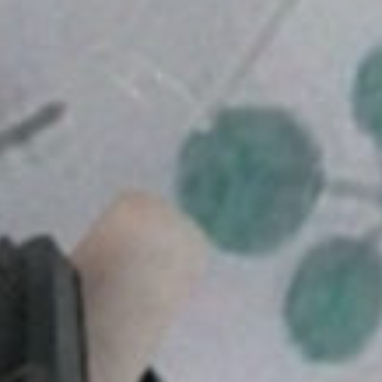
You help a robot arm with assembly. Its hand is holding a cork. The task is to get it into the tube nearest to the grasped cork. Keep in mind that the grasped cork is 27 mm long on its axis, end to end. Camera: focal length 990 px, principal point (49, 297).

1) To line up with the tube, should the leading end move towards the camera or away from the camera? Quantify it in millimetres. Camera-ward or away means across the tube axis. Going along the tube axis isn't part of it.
9.5 mm towards

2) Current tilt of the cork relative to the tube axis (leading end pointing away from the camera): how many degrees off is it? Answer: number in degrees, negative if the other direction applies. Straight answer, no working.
+16

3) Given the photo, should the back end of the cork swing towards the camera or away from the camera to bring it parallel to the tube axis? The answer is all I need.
Away
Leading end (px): (164, 223)
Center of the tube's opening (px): (149, 91)
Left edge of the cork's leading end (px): (118, 192)
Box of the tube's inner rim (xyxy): [96, 52, 202, 128]
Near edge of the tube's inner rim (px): (155, 77)
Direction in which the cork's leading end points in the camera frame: [0.55, -0.79, 0.27]
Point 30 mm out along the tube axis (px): (25, 273)
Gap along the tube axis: 12.7 mm
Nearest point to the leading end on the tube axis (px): (96, 168)
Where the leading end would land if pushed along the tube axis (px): (213, 151)
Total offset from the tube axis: 15.4 mm
